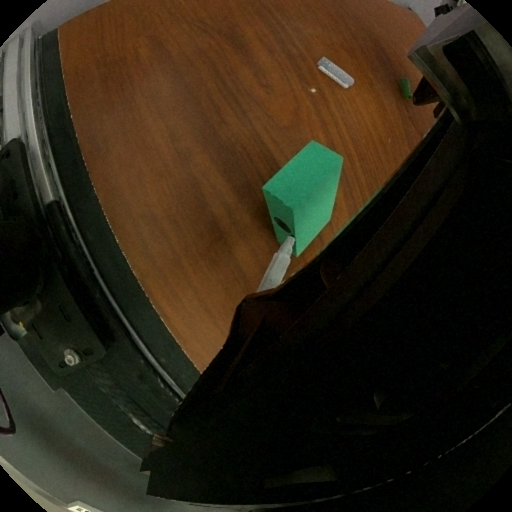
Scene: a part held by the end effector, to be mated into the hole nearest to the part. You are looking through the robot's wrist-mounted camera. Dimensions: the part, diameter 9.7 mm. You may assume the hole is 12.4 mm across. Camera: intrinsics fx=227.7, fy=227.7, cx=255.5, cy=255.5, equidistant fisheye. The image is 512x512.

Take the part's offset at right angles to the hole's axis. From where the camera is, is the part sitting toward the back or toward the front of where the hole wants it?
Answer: front
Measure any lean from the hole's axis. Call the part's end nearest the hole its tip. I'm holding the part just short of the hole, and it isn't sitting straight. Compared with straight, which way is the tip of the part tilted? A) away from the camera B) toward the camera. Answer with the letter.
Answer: A
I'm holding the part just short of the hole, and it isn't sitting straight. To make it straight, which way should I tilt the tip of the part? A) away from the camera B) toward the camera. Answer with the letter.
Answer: B
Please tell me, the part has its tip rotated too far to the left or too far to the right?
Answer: Too far to the left.
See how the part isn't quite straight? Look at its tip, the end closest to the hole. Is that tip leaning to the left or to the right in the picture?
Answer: Left
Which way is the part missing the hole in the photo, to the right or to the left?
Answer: It's missing it to the right.
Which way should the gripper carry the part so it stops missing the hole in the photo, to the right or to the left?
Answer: It should carry it to the left.
